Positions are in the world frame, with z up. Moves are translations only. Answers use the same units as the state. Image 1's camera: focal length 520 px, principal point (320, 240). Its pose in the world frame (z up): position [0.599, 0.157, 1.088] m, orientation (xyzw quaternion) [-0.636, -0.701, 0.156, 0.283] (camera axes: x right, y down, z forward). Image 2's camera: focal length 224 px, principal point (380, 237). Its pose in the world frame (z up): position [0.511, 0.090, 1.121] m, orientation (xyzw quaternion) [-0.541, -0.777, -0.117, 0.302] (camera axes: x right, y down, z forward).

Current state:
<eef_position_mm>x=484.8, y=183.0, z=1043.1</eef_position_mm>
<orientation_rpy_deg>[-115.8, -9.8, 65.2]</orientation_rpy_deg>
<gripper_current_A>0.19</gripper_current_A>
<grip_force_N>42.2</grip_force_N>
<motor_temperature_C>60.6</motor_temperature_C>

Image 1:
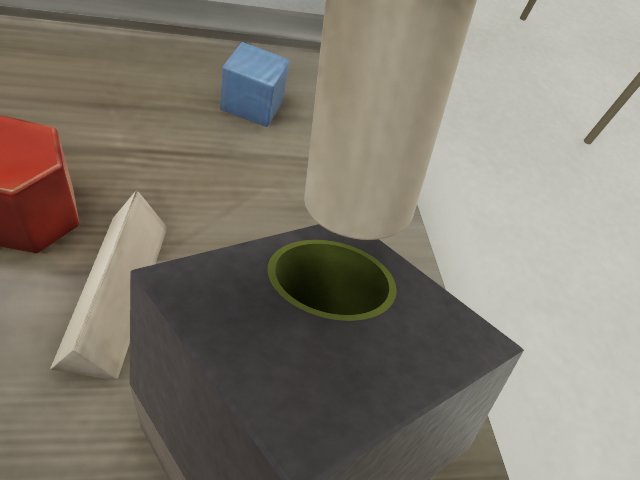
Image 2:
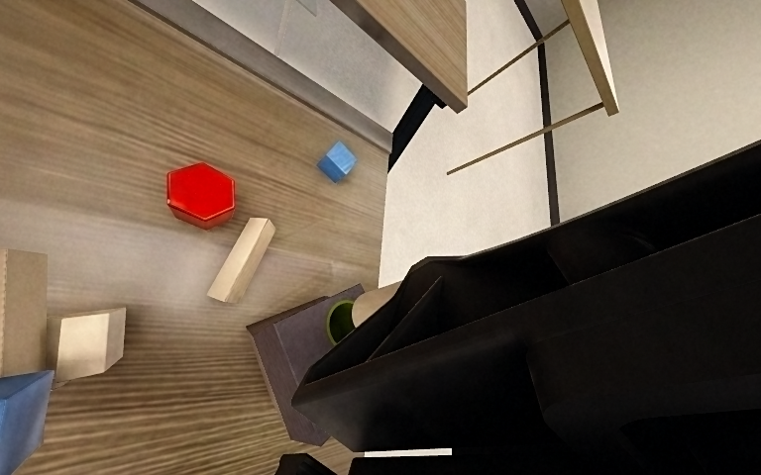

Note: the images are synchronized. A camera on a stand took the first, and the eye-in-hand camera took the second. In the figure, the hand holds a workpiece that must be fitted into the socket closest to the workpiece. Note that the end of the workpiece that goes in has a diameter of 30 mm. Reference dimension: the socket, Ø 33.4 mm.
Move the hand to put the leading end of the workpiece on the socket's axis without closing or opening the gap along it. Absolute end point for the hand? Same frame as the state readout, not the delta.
x=487.8, y=180.4, z=1044.3

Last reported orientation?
[-115.8, -9.8, 65.2]

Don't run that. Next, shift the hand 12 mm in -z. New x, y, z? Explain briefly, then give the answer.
Now at x=484.8, y=183.0, z=1043.1
Move by x=0.0, y=0.0, z=-12.0
x: 484.8 + 0.0 = 484.8
y: 183.0 + 0.0 = 183.0
z: 1043.1 - 12.0 = 1031.1
=> x=484.8, y=183.0, z=1031.1
